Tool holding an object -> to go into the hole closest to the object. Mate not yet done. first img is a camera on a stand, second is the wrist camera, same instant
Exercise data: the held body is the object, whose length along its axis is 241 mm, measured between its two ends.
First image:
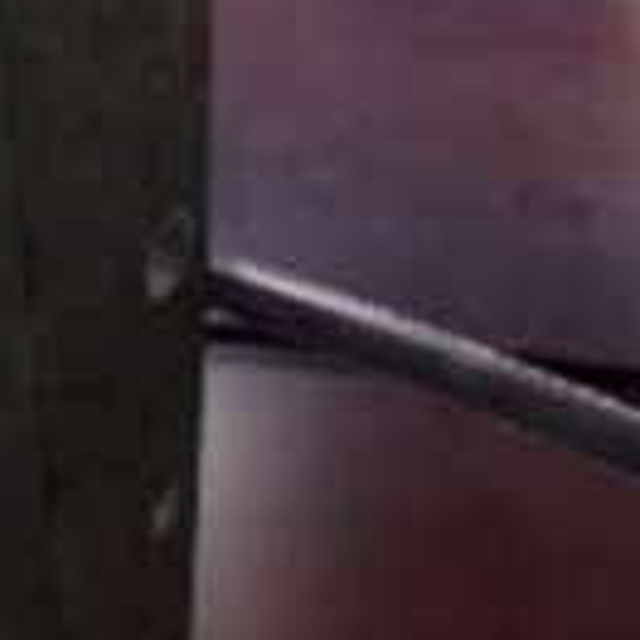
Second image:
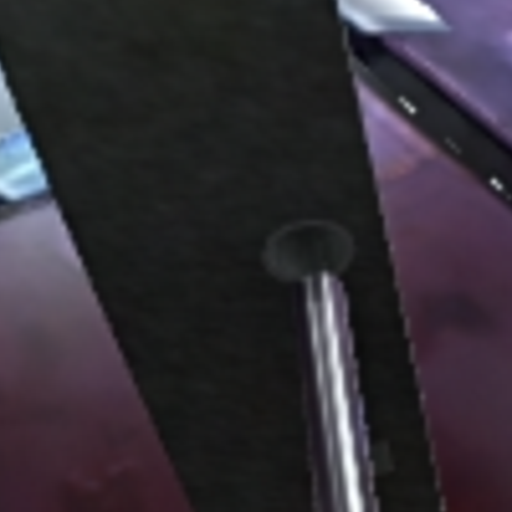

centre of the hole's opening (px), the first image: (170, 256)
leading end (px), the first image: (212, 281)
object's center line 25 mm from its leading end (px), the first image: (377, 338)
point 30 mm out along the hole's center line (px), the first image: (367, 327)
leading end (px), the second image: (317, 291)
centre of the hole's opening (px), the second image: (308, 253)
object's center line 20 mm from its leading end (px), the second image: (334, 385)
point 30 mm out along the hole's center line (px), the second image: (337, 398)
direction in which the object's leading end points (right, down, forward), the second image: [-0.11, -0.60, 0.79]
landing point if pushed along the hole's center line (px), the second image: (311, 261)
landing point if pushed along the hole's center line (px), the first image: (170, 266)
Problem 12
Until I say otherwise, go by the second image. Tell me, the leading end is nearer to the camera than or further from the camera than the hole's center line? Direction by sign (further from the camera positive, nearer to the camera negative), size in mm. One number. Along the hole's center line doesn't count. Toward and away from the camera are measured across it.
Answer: 2
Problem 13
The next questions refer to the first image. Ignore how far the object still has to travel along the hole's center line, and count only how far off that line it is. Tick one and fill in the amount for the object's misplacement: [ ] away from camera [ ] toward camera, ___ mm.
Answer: Away from camera, 1 mm
